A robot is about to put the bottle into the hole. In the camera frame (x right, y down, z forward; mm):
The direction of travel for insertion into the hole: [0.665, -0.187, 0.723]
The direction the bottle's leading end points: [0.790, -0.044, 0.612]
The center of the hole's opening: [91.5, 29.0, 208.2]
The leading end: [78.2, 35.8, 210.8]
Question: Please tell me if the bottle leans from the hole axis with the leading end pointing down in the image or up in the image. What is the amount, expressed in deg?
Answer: 6.4° down

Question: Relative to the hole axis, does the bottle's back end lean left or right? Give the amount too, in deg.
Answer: 10.9° left

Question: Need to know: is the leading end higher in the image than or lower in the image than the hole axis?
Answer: Lower

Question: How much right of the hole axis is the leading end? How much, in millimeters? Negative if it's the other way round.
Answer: -10
